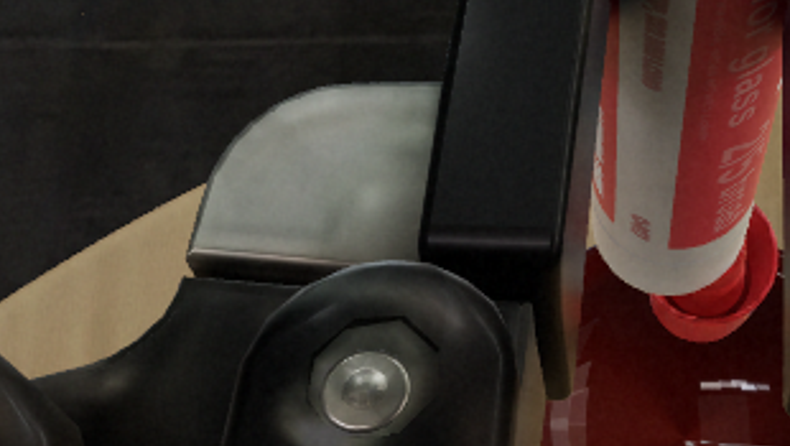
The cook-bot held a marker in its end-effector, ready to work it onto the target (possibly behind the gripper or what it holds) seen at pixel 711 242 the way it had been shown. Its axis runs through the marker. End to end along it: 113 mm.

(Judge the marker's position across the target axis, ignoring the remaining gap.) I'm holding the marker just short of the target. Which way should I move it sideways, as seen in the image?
Right.

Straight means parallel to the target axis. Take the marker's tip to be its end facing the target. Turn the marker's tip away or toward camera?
away

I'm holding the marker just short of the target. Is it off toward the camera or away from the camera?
It's off toward the camera.

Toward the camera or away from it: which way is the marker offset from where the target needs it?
Toward
